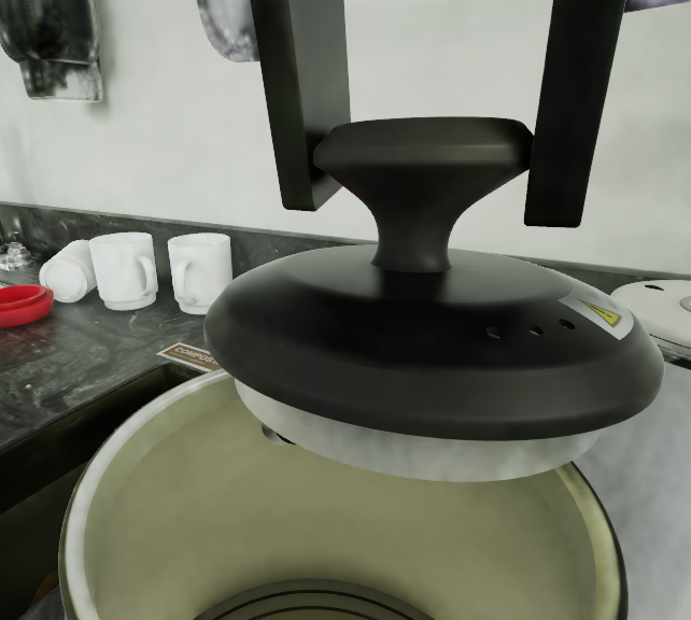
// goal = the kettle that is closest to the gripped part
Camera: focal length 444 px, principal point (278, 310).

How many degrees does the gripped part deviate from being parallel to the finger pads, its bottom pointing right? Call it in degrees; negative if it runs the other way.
0
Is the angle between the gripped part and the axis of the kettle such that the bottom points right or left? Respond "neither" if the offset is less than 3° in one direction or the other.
neither
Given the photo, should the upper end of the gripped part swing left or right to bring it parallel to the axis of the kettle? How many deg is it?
left, 1°
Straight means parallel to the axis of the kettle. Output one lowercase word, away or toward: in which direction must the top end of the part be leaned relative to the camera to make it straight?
toward
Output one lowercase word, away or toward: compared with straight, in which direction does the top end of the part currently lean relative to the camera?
away
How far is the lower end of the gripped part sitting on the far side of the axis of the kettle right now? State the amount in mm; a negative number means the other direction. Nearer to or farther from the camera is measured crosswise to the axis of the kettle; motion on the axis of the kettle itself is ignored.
+25
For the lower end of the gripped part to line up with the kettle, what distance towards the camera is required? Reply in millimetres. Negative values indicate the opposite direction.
+25
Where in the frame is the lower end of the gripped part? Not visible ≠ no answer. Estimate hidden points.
(400, 371)
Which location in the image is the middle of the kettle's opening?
(325, 462)
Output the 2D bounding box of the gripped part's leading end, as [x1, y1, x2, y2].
[234, 317, 600, 484]
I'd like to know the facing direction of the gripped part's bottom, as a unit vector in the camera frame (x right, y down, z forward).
[0.00, 0.95, 0.31]
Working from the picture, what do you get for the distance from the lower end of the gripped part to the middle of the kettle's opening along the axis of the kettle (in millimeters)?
4 mm
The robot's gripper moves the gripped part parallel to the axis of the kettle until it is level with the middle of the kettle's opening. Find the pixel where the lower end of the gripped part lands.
(399, 389)
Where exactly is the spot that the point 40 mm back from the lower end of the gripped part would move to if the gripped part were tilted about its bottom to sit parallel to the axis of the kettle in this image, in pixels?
(416, 171)
